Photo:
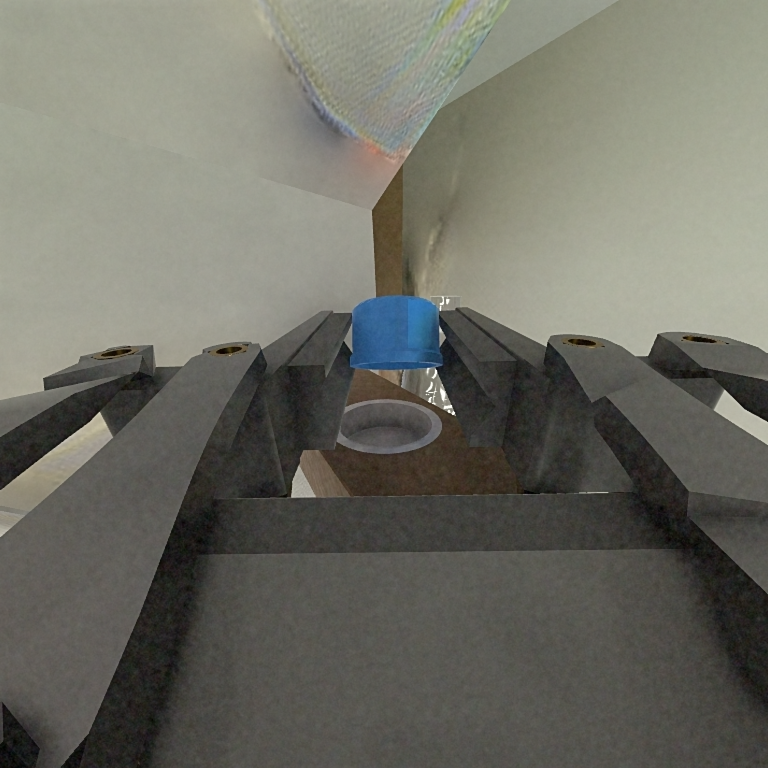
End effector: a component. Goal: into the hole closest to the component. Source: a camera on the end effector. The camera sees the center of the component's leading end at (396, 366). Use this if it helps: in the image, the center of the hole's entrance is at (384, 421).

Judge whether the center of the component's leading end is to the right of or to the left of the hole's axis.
right
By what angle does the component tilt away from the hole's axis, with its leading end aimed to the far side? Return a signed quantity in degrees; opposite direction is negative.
-21.8
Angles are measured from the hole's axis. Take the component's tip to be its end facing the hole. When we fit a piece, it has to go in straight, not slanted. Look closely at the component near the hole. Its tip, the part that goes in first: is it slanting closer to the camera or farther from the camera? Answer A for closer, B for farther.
A
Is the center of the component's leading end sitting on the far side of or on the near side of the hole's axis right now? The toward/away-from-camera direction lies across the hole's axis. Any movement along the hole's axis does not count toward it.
near side
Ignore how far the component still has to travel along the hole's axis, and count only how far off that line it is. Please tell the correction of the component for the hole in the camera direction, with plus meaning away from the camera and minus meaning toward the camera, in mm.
+4 mm
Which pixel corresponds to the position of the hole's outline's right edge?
(431, 421)
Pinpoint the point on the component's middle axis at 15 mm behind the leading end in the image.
(395, 324)
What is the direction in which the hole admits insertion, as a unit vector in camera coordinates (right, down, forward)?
[0.01, 0.94, 0.34]
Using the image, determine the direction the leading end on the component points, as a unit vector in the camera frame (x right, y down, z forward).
[0.01, 1.00, -0.03]
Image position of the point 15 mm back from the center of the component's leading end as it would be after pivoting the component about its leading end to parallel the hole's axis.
(396, 323)
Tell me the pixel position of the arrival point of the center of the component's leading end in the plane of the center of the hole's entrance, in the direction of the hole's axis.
(395, 426)
